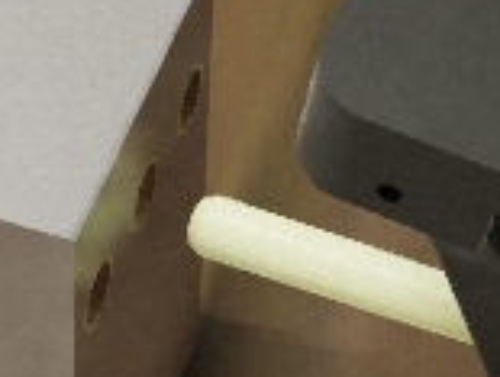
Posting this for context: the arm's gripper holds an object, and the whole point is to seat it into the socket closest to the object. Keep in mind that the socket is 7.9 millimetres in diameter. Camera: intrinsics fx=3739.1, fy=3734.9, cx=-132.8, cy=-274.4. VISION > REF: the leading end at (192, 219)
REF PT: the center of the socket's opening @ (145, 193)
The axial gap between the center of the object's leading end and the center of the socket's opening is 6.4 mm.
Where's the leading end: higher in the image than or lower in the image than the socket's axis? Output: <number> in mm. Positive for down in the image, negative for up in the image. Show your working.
Leading end at (192, 219), socket at (145, 193)
Gap along the axis ≈ 6.4 mm
Pushed straight in, it lands at (140, 204)
Its miss has a component of 11.8 px down in the image
Scale that way ≈ 8.53 px/mm
Offset = 11.8 / 8.53 = 1.4 mm
Answer: 1.4
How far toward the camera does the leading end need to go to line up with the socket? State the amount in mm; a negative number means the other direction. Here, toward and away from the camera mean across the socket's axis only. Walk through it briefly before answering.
Leading end at (192, 219), socket at (145, 193)
Gap along the axis ≈ 6.4 mm
Pushed straight in, it lands at (140, 204)
Its miss has a component of 2.2 px toward the camera
Scale that way ≈ 1.77 px/mm
Offset = 2.2 / 1.77 = 1.2 mm
Answer: -1.2
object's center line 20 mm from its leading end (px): (356, 274)
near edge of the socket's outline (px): (138, 191)
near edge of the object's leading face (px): (188, 218)
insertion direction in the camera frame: [-0.92, -0.23, 0.31]
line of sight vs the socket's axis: 78 degrees
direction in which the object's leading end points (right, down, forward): [-0.92, -0.28, 0.26]
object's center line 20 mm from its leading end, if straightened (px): (356, 267)
